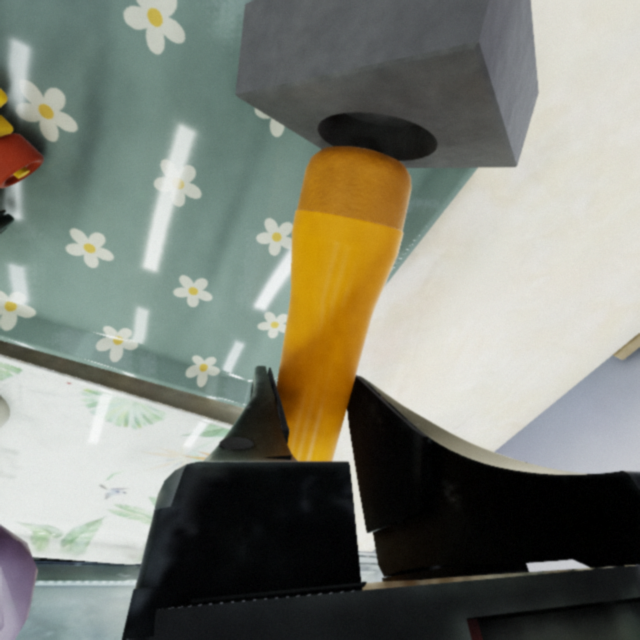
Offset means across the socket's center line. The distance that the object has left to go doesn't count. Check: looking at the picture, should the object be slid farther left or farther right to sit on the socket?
Farther right

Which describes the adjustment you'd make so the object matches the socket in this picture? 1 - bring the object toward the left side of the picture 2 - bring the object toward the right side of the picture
2
